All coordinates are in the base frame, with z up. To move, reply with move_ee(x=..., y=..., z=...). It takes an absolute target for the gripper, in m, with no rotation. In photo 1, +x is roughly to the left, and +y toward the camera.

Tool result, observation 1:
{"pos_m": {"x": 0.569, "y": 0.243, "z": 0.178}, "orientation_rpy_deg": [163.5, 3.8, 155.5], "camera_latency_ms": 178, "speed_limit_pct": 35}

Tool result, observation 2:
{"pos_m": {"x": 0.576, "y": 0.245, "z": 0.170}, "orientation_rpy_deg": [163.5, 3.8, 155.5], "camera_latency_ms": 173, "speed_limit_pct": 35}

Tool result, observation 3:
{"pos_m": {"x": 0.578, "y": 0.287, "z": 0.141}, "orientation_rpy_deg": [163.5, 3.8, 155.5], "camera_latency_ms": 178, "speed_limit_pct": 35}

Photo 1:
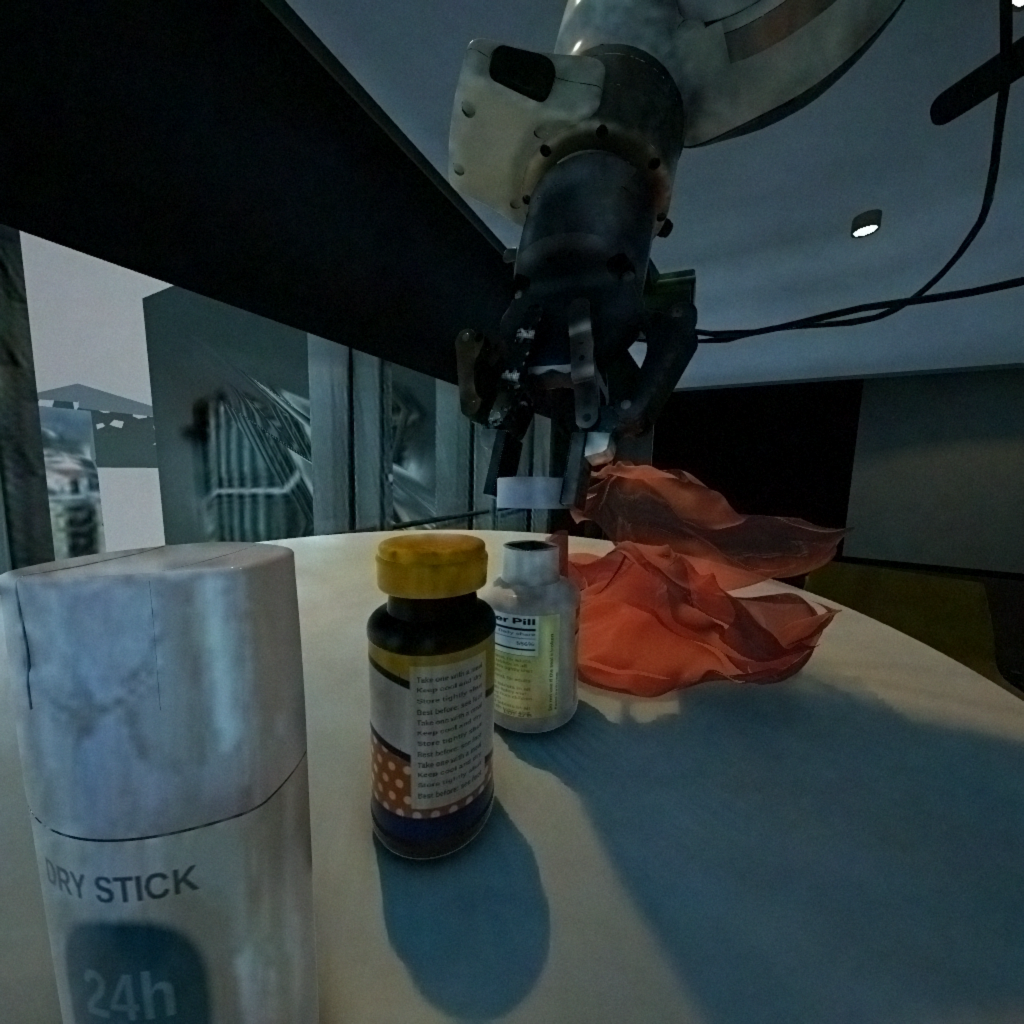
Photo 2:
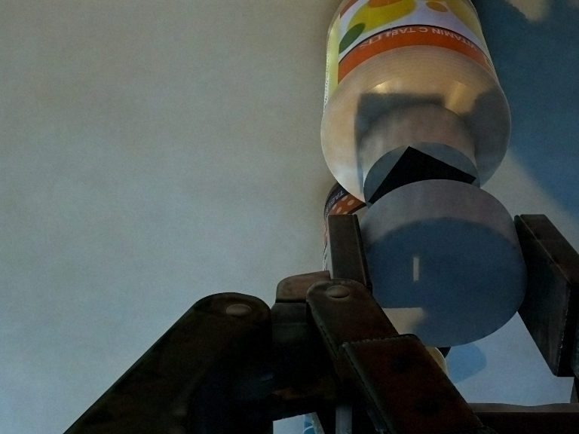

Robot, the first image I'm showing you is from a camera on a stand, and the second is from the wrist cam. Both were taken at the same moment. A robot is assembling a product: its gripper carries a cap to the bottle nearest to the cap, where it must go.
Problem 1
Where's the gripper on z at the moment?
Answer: 0.141
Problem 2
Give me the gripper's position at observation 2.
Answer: {"x": 0.576, "y": 0.245, "z": 0.170}
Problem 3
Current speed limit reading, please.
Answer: 35%
